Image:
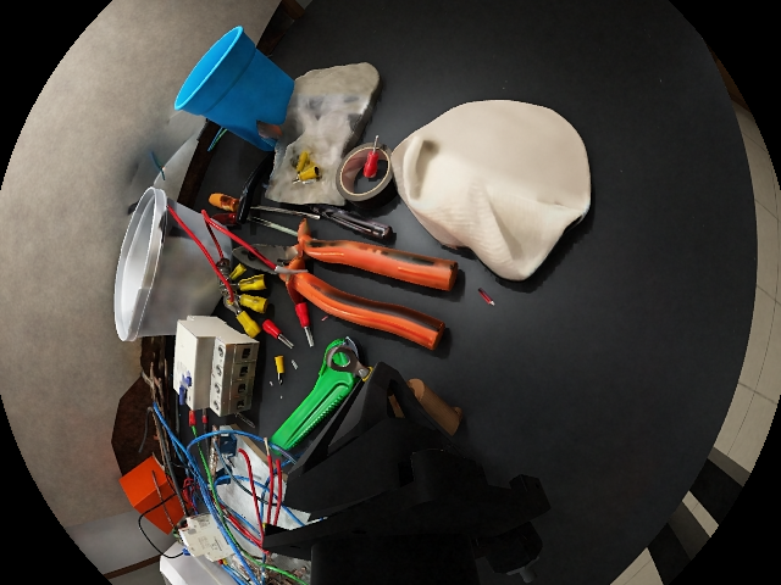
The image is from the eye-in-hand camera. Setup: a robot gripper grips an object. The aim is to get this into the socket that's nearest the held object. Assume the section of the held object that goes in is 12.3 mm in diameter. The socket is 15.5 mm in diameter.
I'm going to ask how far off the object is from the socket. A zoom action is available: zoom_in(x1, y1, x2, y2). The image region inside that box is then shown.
zoom_in(300, 300, 430, 430)
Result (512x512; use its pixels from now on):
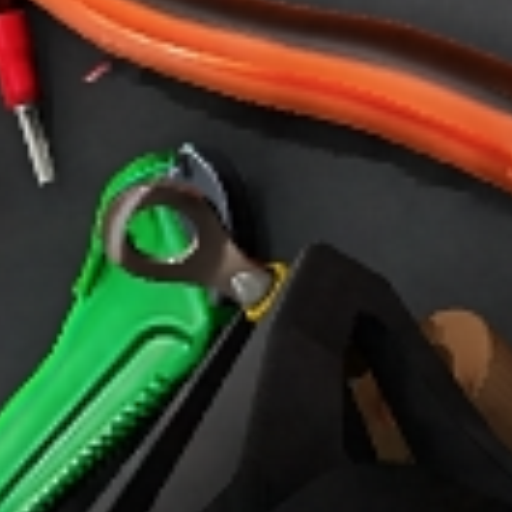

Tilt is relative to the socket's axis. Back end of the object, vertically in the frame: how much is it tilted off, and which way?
10°, down

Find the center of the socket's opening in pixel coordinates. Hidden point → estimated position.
(413, 384)

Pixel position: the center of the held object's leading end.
(364, 345)

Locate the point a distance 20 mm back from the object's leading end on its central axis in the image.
(256, 286)

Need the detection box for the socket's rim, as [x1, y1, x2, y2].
[374, 343, 453, 427]

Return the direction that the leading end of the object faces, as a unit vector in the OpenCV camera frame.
[0.76, 0.56, 0.32]

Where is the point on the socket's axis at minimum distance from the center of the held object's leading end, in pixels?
(371, 350)

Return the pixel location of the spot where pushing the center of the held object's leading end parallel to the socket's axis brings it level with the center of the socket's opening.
(405, 379)

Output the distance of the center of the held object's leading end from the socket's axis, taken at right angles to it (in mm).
2.8

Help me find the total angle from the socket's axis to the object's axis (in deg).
11
